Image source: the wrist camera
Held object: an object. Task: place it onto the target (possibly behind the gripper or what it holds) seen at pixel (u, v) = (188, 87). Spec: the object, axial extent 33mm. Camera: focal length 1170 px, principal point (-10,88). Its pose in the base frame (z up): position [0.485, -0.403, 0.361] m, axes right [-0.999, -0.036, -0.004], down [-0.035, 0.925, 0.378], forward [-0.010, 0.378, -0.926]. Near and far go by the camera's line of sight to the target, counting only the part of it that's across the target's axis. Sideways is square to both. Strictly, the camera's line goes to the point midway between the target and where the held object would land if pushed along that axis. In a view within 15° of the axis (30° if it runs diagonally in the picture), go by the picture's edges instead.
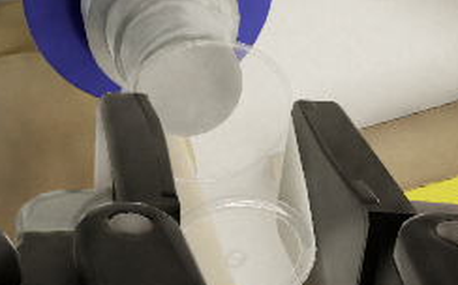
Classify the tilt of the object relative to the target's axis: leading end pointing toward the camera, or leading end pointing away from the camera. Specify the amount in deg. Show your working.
If it were straight, the object would be seen about 25° from end-on
It's seen about 37° from end-on
Its tail end leans 37 - 25 = 12° away from the camera, so its leading end points toward the camera
=> toward, 12 deg
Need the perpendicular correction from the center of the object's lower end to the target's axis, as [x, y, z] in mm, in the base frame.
[1.9, -2.3, 0.0]
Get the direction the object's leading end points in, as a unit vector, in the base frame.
[-0.01, -0.22, -0.98]
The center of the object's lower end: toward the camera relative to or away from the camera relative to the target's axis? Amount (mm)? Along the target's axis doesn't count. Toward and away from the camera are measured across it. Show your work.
Leading end at (203,112), target at (188,87)
Gap along the axis ≈ 4.5 mm
Pushed straight on, it lands at (199,101)
Its miss has a component of 16.8 px away from the camera
Scale that way ≈ 5.75 px/mm
Offset = 16.8 / 5.75 = 2.9 mm
=> away, 2.9 mm
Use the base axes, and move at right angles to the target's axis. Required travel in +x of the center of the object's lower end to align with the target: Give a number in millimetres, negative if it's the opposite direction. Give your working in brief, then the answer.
Move right ≈ -0.7 mm, along [-0.90, -0.44, 0.00]
Move away from the camera ≈ -2.9 mm, along [-0.44, 0.90, 0.00]
x: -0.7 × -0.9 + -2.9 × -0.44 = 1.9 mm
=> 1.9
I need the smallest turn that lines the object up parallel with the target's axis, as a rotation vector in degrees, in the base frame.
[13, 0, 0]
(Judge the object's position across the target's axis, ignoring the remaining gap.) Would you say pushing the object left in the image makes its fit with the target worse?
No
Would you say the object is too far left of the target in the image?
No
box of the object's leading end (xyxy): [115, 38, 293, 181]
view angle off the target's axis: 24 deg
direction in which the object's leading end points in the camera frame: [0.02, -0.57, 0.82]
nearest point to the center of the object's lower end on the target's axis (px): (192,98)
